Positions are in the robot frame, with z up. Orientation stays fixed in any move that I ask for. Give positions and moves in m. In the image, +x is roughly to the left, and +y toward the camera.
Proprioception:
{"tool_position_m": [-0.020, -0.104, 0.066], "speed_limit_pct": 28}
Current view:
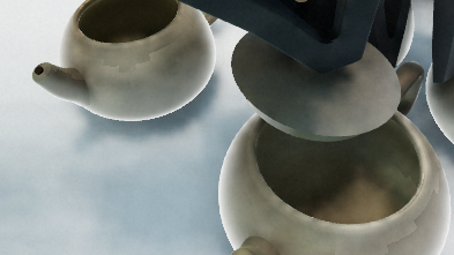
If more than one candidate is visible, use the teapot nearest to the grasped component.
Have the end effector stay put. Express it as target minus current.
[0.000, 0.000, 0.000]
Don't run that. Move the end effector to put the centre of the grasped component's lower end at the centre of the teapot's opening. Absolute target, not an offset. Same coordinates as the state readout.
[-0.029, -0.082, 0.059]
